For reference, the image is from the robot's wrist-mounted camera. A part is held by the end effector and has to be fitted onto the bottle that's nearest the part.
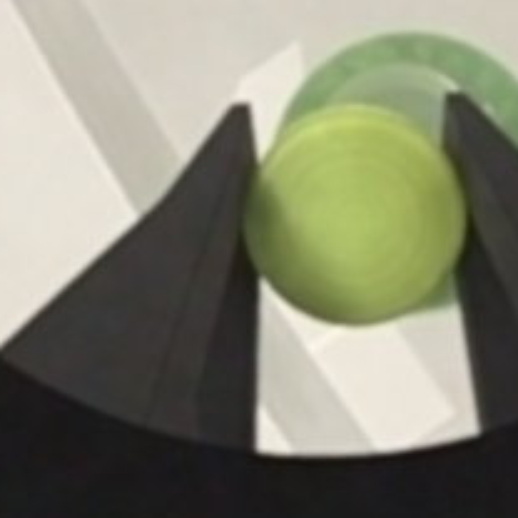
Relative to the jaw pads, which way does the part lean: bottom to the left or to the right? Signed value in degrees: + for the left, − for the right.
-1

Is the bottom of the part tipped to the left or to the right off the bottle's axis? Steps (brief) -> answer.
Bottom at x=354, y=210
10 mm back along its center line: x=354, y=219
If it were straight, that would be at x=344, y=205
The difference has a component of 9.8 px to the right
At about 7.46 px/mm, that's 9.8 / 7.46 = 1.3 mm
Its tail end leans asin(1.3 / 10) = 7° that way, so its bottom points to the left
Final answer: Left

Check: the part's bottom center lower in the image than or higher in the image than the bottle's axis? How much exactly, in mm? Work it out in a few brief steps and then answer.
Bottom at x=354, y=210, bottle at x=393, y=137
Gap along the axis ≈ 19.3 mm
Pushed straight on, it lands at x=368, y=219
Its miss has a component of 81.3 px toward the bottom of the picture
Scale that way ≈ 6.01 px/mm
Offset = 81.3 / 6.01 = 13.5 mm
Final answer: Lower, 13.5 mm

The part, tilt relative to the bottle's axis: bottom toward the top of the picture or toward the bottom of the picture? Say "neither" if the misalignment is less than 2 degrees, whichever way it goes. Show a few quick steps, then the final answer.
Bottom at x=354, y=210
10 mm back along its center line: x=354, y=219
If it were straight, that would be at x=344, y=205
The difference has a component of 14.2 px toward the bottom of the picture
At about 7.51 px/mm, that's 14.2 / 7.51 = 1.9 mm
Its tail end leans asin(1.9 / 10) = 11° that way, so its bottom points toward the top of the picture
Final answer: Up
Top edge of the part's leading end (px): x=355, y=105
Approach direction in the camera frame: [0.07, 0.11, 0.99]
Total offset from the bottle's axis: 14.1 mm
